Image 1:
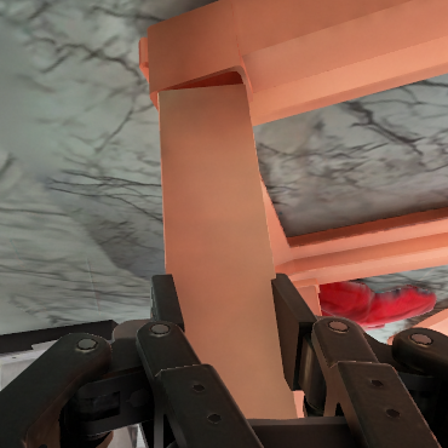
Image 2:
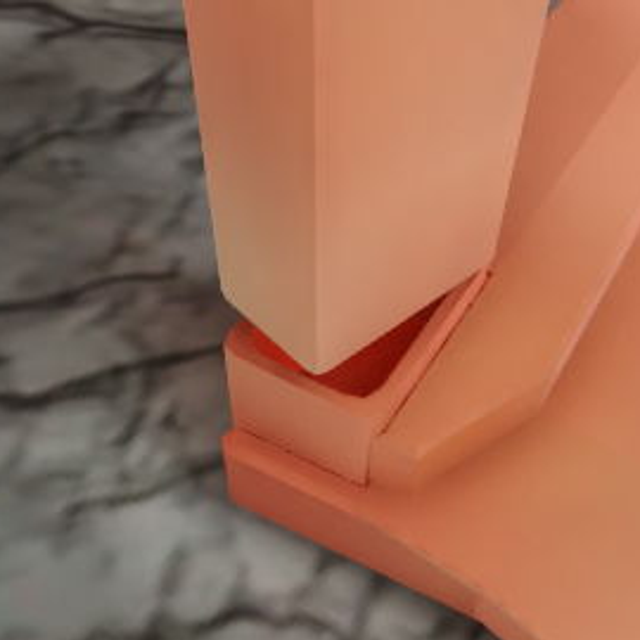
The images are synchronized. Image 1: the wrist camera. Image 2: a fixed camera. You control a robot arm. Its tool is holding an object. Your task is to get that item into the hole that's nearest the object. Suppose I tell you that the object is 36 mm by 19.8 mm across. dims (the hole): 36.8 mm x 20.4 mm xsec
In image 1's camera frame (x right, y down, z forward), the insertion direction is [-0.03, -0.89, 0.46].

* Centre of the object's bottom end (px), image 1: (201, 104)
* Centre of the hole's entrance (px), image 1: (201, 97)
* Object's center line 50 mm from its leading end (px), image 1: (211, 206)
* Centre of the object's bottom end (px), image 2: (366, 272)
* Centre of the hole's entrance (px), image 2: (369, 291)
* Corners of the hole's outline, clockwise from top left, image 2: (370, 192), (483, 247), (368, 408), (235, 343)
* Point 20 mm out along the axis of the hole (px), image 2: (377, 193)
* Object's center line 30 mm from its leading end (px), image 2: (375, 103)
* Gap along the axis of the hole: 4.0 mm
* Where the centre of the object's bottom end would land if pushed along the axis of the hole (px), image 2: (364, 290)
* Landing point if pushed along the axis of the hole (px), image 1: (200, 96)
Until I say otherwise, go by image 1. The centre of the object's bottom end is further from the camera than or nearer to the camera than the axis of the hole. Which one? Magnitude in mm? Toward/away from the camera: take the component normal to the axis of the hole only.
Nearer, 0.6 mm
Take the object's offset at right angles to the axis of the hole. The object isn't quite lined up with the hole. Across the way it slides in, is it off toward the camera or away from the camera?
toward
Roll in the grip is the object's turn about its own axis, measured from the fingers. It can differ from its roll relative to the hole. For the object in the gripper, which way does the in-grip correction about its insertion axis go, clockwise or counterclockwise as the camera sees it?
clockwise
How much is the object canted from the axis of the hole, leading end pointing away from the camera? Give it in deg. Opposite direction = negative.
1
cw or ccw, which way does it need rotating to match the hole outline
ccw
